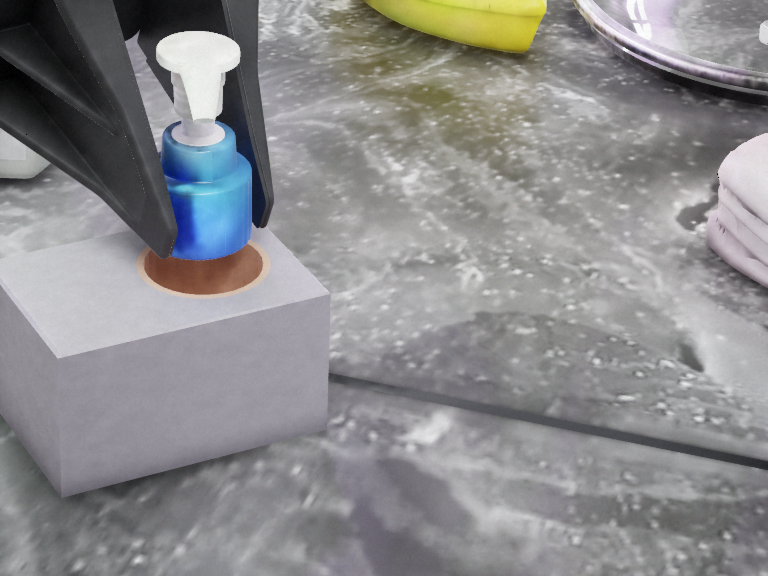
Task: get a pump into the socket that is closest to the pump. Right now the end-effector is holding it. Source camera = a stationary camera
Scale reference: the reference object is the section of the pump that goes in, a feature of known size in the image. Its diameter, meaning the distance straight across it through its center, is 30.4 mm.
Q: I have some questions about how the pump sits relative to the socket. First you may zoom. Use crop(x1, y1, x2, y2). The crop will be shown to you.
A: crop(0, 0, 440, 440)
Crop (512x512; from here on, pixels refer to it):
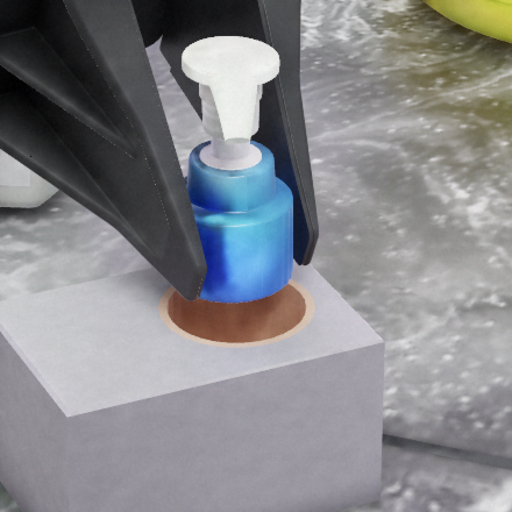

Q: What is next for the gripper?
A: Move the pump 2 mm to the right and 2 mm nearer to the camera. Then push it straight in.
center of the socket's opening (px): (236, 306)
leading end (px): (230, 273)
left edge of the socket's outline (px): (166, 306)
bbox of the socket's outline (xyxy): [167, 272, 305, 342]
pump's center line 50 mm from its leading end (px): (231, 87)
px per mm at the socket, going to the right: 4.1
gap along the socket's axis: 8 mm
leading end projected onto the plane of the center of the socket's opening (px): (230, 301)
